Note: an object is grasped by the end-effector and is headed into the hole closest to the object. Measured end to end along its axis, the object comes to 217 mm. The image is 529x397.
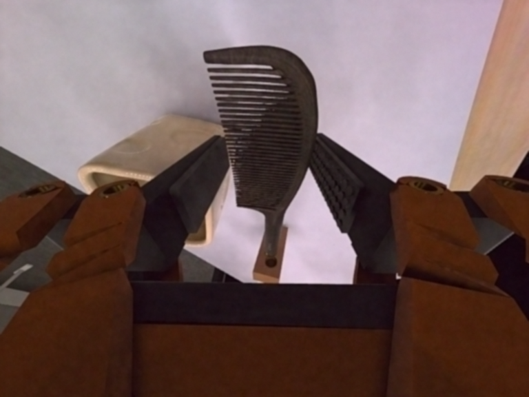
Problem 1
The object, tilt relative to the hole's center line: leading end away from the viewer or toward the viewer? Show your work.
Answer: Leading end at (270, 251)
50 mm back along its center line: (272, 235)
If it were straight, that would be at (272, 231)
The difference has a component of 4.3 px toward the viewer
At about 0.68 px/mm, that's 4.3 / 0.68 = 6.3 mm
Its rear end leans asin(6.3 / 50) = 7° that way, so its leading end points away from the viewer
Answer: away

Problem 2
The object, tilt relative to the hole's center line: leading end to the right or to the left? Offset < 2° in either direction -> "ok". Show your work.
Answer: Leading end at (270, 251)
50 mm back along its center line: (272, 235)
If it were straight, that would be at (272, 231)
The difference has a component of 0.7 px to the right
At about 0.81 px/mm, that's 0.7 / 0.81 = 0.9 mm
Its rear end leans asin(0.9 / 50) = 1° that way, so its leading end points to the left
Answer: ok

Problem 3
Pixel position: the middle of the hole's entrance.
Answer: (271, 261)

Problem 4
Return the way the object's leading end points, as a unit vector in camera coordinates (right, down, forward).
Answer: [-0.01, 0.64, 0.77]

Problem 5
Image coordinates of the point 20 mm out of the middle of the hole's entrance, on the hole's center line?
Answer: (271, 255)

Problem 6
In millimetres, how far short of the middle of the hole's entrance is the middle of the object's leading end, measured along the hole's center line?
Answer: Unclear from this far: probably 11 to 39 mm. A closer look would help.

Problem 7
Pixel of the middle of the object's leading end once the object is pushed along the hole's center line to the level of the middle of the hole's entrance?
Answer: (270, 259)

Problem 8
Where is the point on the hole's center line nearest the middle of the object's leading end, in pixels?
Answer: (271, 253)
